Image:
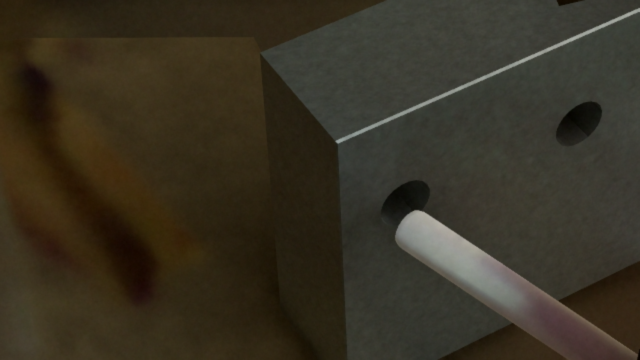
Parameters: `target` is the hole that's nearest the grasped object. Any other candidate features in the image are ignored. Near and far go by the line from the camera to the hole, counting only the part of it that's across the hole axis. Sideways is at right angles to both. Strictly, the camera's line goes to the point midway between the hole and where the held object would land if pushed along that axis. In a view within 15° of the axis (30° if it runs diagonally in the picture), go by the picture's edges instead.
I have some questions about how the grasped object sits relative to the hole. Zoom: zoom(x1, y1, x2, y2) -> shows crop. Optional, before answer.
zoom(290, 120, 530, 360)
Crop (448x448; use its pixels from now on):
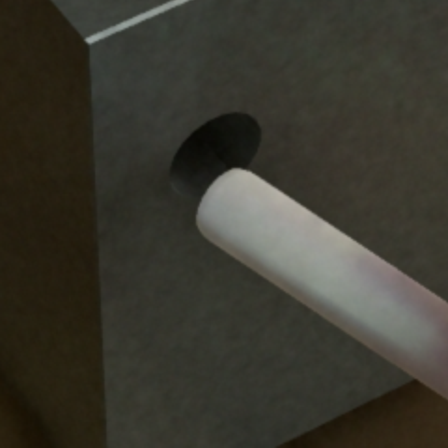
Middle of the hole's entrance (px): (215,155)
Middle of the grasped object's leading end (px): (218,198)
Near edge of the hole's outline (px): (194,130)
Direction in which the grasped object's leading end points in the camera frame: [-0.70, -0.47, 0.54]
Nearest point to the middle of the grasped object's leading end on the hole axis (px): (252,197)
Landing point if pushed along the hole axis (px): (182,155)

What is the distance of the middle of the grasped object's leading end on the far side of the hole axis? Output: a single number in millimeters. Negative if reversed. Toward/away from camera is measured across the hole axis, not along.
-5

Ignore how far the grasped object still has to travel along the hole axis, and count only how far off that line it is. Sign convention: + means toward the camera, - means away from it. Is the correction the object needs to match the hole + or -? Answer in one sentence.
The correction is -.

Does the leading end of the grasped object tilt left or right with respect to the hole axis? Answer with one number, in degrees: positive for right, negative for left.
-13.6

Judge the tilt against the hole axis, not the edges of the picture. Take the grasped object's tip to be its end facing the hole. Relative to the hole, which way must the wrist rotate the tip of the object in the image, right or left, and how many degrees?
Right, 13.6 degrees
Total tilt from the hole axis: 14.3°
